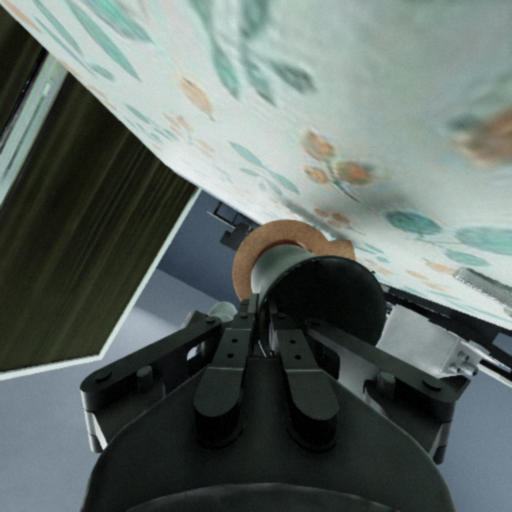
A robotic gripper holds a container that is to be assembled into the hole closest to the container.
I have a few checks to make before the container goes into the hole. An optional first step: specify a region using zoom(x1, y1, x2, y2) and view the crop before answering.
zoom(200, 220, 330, 350)
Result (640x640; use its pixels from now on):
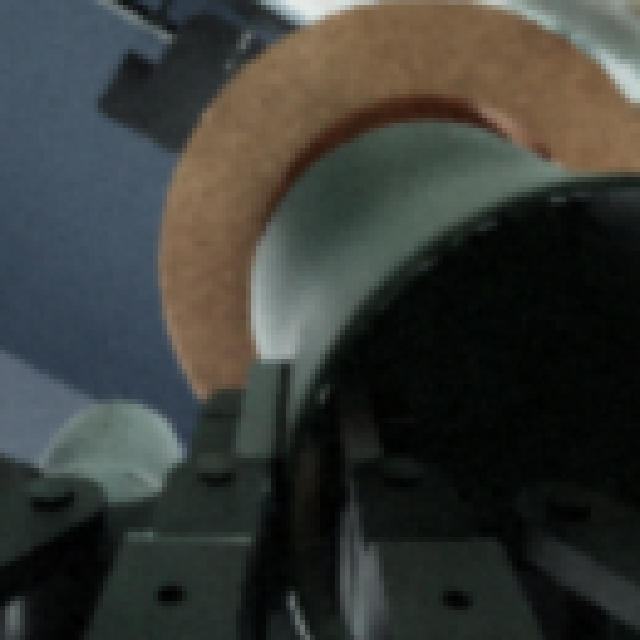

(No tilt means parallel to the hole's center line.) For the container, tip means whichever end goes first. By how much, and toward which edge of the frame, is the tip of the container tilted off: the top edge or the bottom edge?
4.2° toward the top edge

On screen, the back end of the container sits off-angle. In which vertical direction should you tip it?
Up

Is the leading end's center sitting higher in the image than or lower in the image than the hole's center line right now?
Lower
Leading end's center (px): (420, 290)
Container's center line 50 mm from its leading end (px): (493, 371)
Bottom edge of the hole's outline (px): (420, 423)
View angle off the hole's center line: 17.2°
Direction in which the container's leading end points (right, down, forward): [-0.11, -0.18, 0.98]

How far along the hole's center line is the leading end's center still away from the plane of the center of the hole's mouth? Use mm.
Hard to tell from this far: about 2 to 26 mm. A closer look would settle it.
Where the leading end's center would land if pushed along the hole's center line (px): (408, 277)
